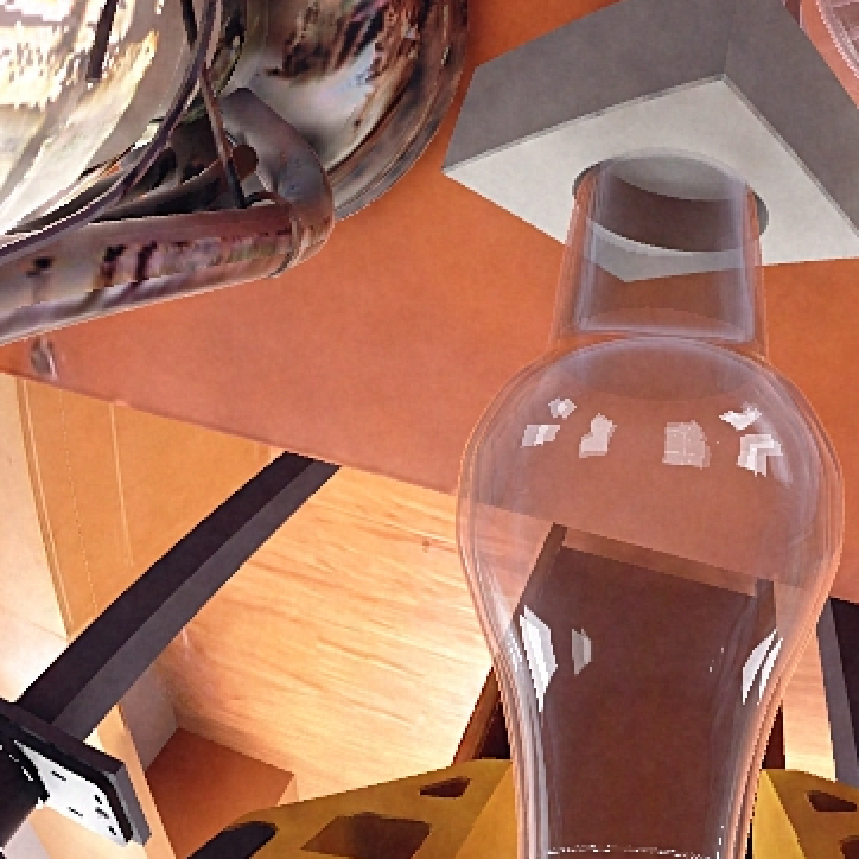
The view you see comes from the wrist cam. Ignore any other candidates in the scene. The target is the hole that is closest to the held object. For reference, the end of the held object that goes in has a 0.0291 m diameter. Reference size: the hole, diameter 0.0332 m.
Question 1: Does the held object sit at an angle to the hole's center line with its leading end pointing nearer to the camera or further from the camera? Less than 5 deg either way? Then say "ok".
further
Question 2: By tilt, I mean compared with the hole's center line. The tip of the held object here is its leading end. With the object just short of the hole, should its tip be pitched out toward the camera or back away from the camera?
Out toward the camera
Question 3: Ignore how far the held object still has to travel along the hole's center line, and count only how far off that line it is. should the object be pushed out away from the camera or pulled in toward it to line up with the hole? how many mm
pushed out away from the camera, 9 mm
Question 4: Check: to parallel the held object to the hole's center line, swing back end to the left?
yes
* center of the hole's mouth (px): (670, 208)
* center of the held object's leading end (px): (665, 205)
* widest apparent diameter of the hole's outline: 199 px
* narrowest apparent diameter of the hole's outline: 91 px
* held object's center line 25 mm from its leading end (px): (659, 346)
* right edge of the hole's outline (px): (767, 228)
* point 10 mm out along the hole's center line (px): (660, 260)
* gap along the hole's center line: 5 mm
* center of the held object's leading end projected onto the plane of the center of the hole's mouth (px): (670, 181)
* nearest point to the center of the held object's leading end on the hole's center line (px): (665, 231)
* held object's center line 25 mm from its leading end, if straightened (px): (636, 354)
